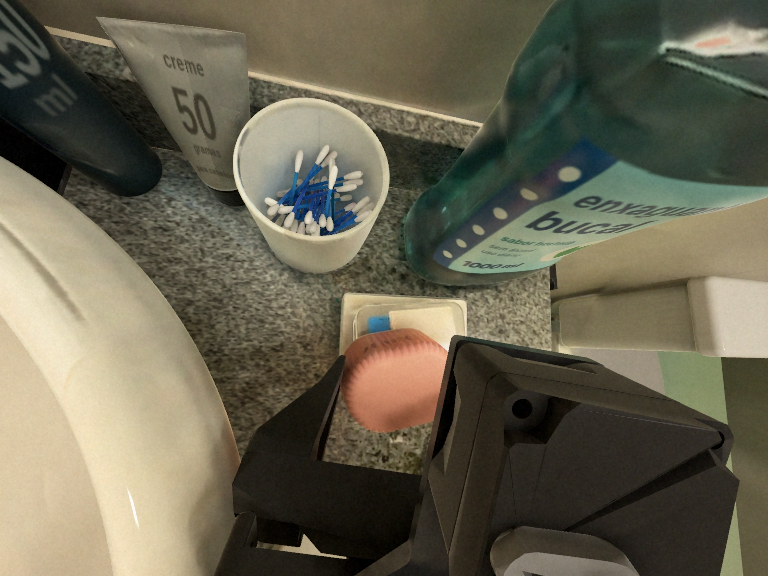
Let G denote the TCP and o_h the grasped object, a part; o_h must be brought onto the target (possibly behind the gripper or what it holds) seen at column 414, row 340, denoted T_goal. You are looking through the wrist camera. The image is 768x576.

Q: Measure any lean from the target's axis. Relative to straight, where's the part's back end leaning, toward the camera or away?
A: It's leaning away from the camera.

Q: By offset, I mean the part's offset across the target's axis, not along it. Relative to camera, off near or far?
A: Near

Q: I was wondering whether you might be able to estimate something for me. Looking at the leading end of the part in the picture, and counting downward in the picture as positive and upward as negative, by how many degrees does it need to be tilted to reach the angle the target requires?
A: +9°

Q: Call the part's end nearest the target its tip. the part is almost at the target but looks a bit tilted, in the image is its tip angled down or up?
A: its tip is angled up.

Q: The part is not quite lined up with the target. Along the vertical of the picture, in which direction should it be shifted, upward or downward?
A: Upward

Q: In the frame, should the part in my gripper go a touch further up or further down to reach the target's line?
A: up

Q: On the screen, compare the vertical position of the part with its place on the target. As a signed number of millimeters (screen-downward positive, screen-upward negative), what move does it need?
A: -20.6 mm
